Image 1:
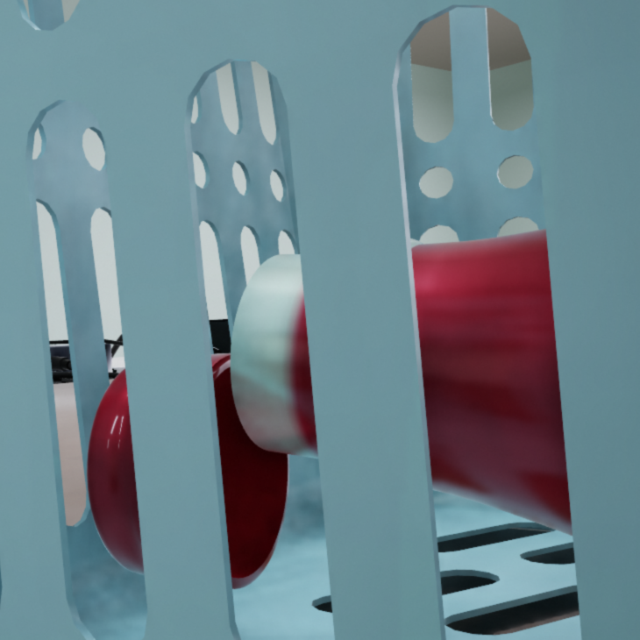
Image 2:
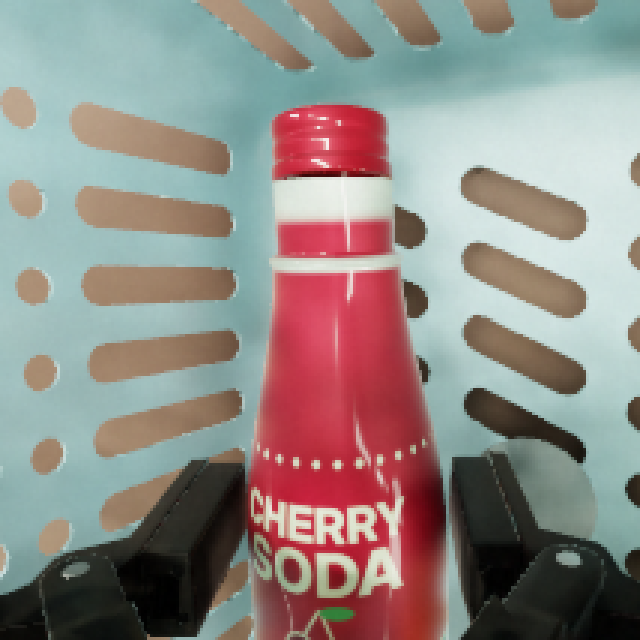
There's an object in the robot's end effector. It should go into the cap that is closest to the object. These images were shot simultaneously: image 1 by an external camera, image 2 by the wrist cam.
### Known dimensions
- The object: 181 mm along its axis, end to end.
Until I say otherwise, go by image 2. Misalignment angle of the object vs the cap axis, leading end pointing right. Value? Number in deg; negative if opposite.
+1
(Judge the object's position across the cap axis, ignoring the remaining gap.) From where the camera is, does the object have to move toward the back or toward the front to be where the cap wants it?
back
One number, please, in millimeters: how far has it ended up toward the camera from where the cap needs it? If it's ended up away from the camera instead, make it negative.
+18.0 mm
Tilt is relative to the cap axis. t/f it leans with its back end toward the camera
false
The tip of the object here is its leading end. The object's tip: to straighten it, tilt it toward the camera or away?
Away, by 7°.
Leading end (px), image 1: (281,352)
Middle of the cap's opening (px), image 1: (243,469)
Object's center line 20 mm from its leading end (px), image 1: (417,363)
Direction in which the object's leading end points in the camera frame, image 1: [-0.76, -0.03, 0.65]
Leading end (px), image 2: (333,182)
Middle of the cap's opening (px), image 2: (333,182)
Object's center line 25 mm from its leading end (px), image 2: (338,285)
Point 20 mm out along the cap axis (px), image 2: (337,257)
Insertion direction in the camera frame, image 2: [-0.05, -1.00, -0.09]
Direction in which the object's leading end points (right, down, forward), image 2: [-0.02, -0.98, -0.20]
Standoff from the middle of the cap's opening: 3.1 mm
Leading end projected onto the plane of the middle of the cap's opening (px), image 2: (332,169)
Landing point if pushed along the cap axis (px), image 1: (262,353)
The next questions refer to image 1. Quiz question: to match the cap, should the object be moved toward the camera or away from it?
Toward it
